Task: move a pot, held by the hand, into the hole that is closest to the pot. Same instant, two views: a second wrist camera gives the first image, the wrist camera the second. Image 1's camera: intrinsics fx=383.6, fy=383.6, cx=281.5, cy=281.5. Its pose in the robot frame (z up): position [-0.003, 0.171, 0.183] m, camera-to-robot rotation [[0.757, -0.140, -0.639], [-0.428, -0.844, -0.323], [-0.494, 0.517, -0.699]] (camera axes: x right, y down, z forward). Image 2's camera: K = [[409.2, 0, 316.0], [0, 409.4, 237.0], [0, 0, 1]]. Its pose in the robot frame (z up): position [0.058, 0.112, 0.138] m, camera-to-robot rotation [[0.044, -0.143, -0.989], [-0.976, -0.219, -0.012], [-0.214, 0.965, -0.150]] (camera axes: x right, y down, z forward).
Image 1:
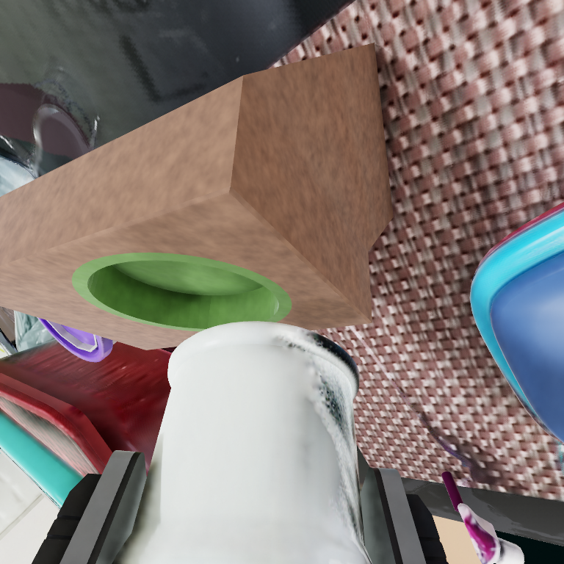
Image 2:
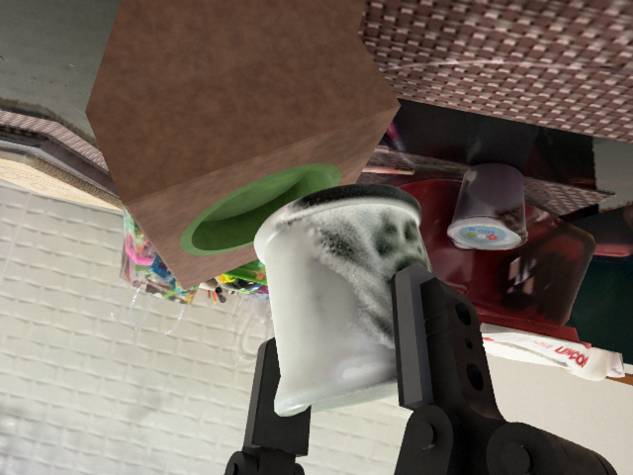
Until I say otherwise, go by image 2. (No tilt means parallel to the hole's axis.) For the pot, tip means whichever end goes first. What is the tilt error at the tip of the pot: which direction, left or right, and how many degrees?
Right, 14°
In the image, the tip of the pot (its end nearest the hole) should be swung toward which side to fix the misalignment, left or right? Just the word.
left
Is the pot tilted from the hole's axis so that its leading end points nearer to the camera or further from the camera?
Further
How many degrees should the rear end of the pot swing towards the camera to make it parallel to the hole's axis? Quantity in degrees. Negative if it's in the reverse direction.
-13
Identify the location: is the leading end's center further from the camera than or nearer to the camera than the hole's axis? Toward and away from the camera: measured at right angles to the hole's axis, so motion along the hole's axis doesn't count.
Nearer
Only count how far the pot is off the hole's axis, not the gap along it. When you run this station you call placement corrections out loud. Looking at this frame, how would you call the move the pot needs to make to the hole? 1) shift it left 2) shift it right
1
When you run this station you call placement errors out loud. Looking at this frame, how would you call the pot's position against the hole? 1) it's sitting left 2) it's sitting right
2
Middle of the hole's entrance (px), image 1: (187, 302)
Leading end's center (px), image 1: (264, 375)
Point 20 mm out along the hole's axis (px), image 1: (179, 356)
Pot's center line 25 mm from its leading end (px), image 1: (257, 448)
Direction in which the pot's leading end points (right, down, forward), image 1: [0.05, -0.73, 0.68]
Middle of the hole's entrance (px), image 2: (264, 214)
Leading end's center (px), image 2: (336, 229)
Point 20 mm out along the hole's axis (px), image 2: (284, 253)
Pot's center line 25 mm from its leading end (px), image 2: (351, 290)
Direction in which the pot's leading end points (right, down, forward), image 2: [-0.19, -0.89, 0.42]
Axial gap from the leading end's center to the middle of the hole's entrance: 24.5 mm
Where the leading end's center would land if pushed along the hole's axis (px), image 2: (308, 175)
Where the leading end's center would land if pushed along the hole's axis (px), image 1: (268, 308)
